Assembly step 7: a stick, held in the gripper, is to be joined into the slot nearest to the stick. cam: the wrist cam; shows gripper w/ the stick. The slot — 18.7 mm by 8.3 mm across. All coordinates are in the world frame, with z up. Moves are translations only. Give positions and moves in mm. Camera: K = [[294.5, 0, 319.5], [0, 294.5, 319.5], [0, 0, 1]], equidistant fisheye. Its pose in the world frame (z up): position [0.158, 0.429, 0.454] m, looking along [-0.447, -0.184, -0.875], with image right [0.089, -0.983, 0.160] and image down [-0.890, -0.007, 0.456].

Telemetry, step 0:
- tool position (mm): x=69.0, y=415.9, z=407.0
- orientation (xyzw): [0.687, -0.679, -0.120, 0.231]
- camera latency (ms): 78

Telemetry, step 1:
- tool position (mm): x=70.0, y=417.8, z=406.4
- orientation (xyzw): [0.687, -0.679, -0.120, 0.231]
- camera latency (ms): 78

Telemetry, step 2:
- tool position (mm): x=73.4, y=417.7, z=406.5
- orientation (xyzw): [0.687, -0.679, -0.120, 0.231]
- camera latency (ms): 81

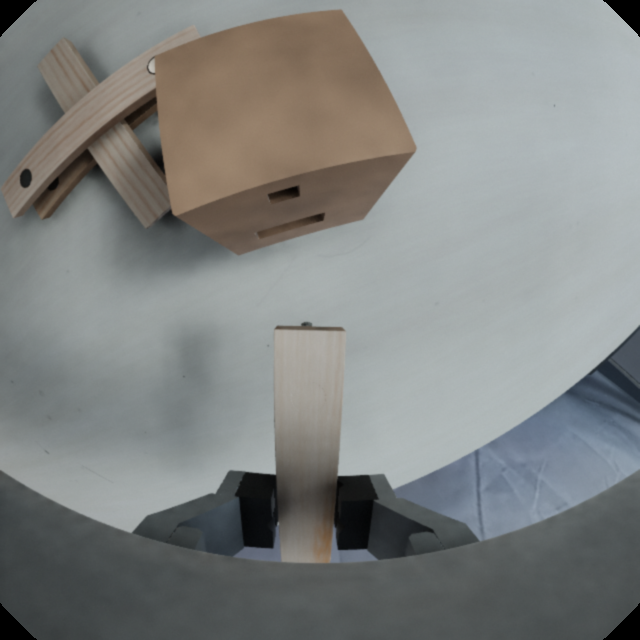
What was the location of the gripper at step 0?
x=69.0, y=415.9, z=407.0
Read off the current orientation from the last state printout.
[0.687, -0.679, -0.120, 0.231]
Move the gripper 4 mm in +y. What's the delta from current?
x=0.0, y=4.0, z=0.0
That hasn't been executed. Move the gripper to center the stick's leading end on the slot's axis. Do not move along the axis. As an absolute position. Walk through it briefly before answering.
Now at x=73.4, y=417.7, z=406.5
Move by x=-0.3, y=-2.9, z=-2.7
x: 73.4 - 0.3 = 73.1
y: 417.7 - 2.9 = 414.8
z: 406.5 - 2.7 = 403.8
Final answer: x=73.1, y=414.8, z=403.8
